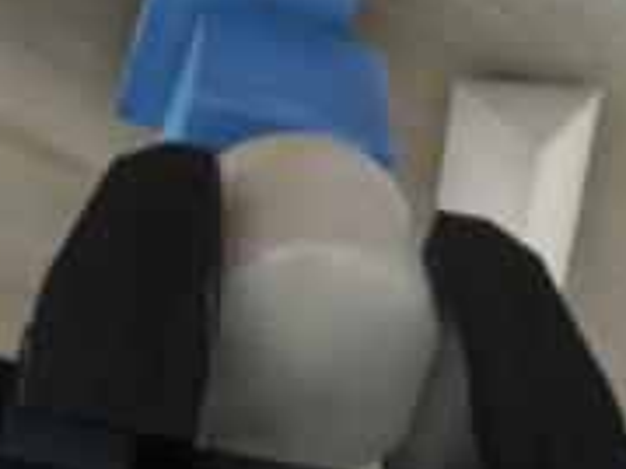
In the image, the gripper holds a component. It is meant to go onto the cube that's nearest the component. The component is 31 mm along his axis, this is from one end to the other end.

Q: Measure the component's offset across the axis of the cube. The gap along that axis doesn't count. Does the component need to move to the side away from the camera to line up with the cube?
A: Yes
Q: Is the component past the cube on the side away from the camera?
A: No
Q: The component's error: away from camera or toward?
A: Toward the camera.
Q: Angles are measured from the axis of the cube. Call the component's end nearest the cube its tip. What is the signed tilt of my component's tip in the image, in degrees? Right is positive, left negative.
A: -3°
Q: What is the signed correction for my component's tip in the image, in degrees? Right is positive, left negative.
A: 3°
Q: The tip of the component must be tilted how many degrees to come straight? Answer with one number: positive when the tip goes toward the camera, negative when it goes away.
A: +7°
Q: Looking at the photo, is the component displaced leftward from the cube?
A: No
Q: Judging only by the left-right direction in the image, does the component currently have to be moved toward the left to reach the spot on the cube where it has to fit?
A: Yes
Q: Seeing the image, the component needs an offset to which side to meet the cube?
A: The left
